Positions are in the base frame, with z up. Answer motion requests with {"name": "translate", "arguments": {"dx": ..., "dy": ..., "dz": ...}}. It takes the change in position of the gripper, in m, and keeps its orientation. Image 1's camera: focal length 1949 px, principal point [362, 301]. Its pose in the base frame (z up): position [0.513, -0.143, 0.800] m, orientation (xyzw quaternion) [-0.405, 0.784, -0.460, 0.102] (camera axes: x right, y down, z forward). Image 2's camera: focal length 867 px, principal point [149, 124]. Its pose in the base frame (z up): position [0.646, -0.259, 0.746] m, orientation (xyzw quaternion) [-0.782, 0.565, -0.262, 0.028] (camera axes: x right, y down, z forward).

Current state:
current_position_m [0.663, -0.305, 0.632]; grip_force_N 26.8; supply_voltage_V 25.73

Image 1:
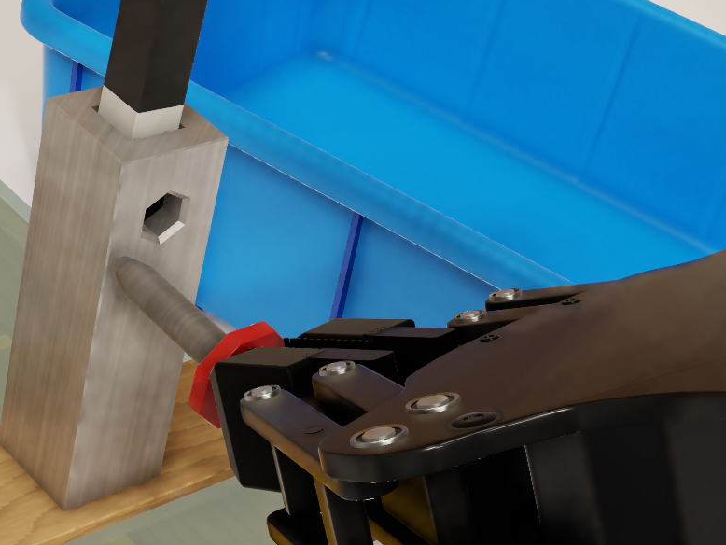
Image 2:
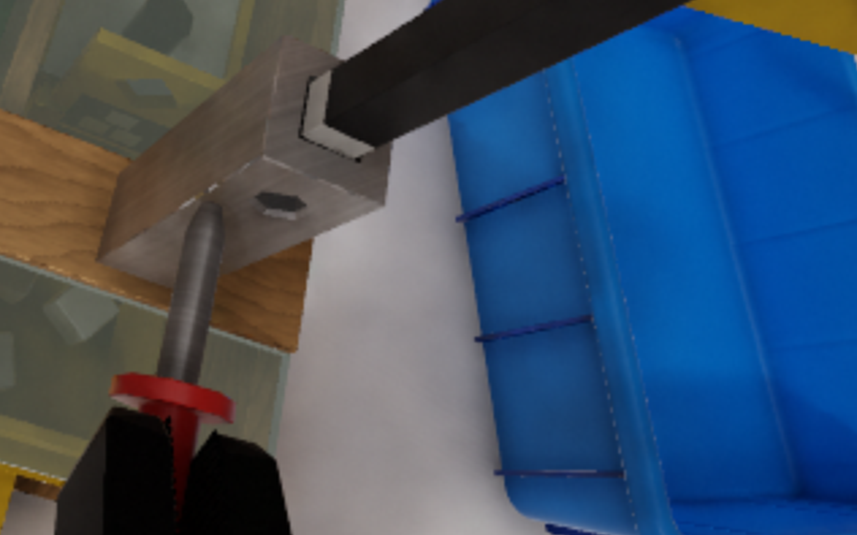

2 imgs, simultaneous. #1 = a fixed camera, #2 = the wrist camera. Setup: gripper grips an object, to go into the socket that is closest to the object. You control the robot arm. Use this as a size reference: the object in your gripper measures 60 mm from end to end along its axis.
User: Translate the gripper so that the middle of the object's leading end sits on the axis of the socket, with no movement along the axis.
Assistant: {"name": "translate", "arguments": {"dx": 0.000, "dy": -0.008, "dz": 0.005}}
